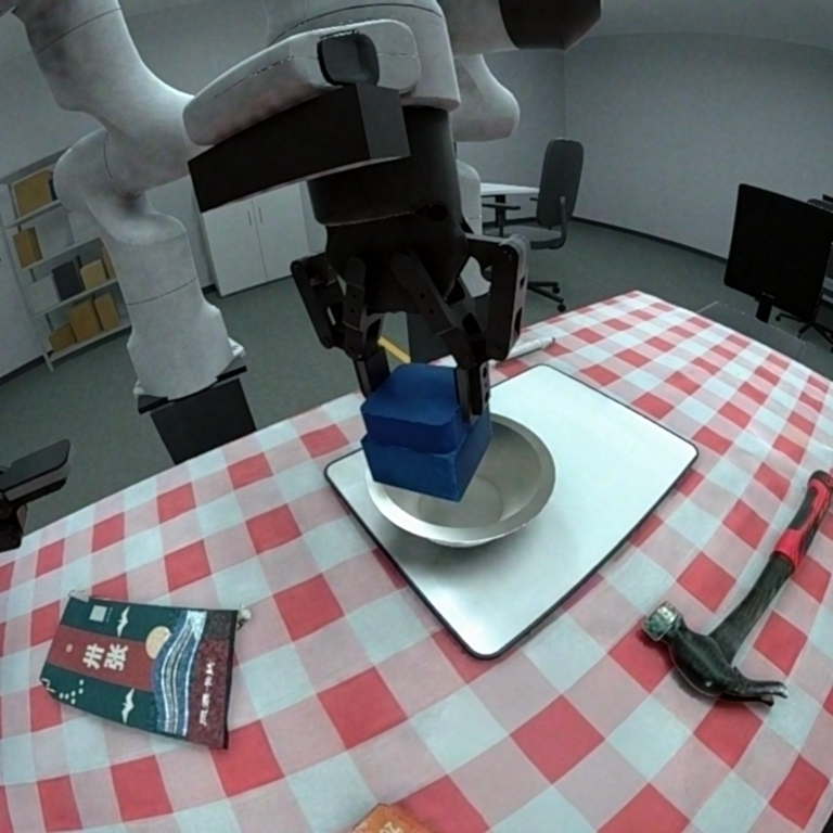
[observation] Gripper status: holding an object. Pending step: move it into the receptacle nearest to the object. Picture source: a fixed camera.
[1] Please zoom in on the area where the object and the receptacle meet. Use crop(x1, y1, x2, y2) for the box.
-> crop(220, 220, 620, 620)
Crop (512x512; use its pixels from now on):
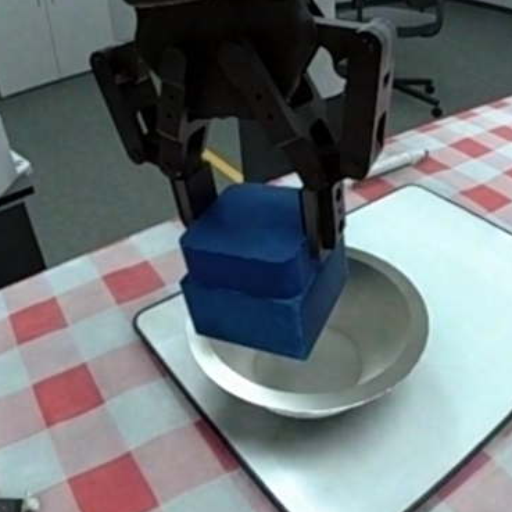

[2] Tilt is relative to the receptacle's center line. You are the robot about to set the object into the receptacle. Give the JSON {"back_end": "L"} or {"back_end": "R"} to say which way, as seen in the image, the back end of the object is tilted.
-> {"back_end": "L"}

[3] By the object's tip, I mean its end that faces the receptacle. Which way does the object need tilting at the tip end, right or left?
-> Left

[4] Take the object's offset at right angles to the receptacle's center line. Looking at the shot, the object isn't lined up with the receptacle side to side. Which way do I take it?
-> Right

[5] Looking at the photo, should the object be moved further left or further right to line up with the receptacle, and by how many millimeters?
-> Further right, 19 mm

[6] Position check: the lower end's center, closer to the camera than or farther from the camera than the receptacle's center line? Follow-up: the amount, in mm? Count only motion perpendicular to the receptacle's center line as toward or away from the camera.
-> Closer, 5 mm

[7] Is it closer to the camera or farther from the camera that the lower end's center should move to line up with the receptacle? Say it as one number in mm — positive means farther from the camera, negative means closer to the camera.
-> 5
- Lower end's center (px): (273, 307)
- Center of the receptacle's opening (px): (307, 312)
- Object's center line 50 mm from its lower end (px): (259, 231)
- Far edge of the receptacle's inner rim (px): (304, 251)
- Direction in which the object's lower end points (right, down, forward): [0.17, 0.80, 0.58]
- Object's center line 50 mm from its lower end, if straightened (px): (269, 230)
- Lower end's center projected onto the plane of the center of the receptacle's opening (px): (274, 319)
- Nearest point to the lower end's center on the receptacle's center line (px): (307, 300)
